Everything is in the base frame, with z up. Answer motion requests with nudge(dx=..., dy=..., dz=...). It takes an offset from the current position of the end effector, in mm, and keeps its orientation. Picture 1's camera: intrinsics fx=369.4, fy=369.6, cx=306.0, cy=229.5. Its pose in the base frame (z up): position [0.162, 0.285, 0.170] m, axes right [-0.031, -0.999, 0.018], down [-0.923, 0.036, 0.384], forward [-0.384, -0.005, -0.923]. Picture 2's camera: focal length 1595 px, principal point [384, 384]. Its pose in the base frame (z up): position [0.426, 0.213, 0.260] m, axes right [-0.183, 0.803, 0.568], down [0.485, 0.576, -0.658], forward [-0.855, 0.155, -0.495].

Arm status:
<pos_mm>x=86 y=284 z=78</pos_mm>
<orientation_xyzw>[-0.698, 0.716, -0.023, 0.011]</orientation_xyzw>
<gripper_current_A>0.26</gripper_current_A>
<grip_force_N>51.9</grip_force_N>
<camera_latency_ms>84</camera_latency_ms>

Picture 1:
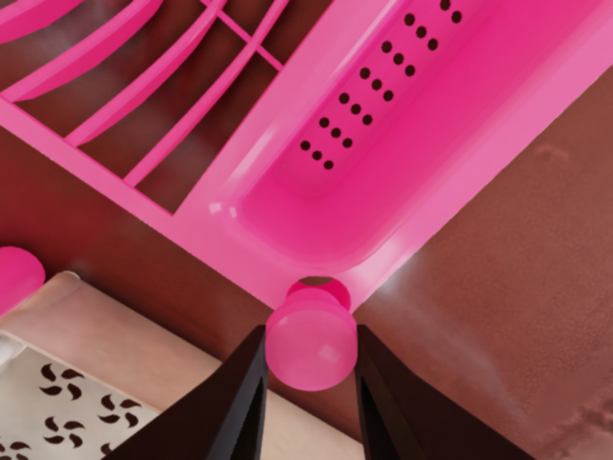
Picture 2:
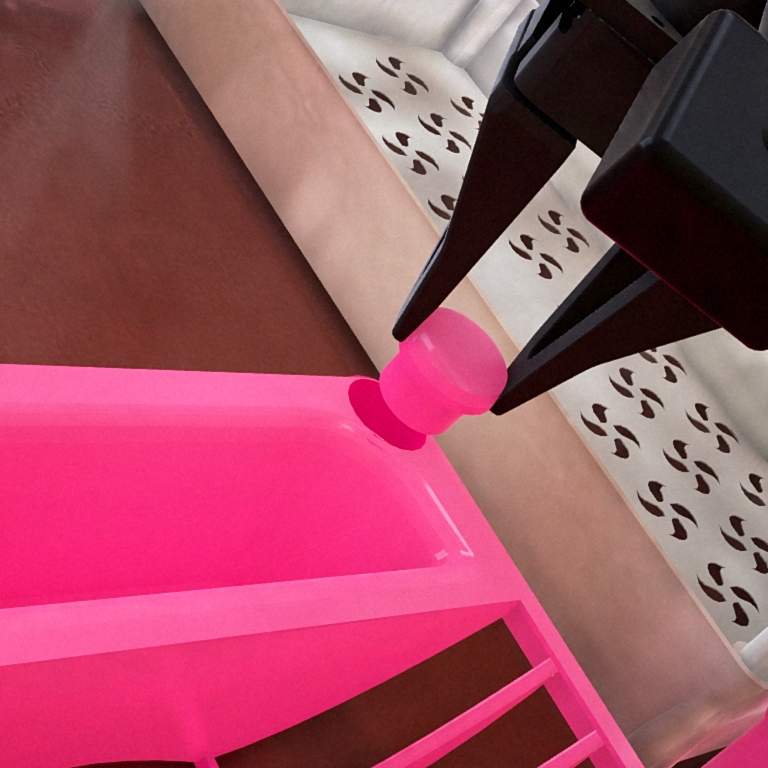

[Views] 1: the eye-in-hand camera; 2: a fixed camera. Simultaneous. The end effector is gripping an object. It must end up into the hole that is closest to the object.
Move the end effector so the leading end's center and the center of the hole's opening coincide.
nudge(dx=0, dy=-3, dz=-9)
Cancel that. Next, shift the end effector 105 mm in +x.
nudge(dx=105, dy=0, dz=0)
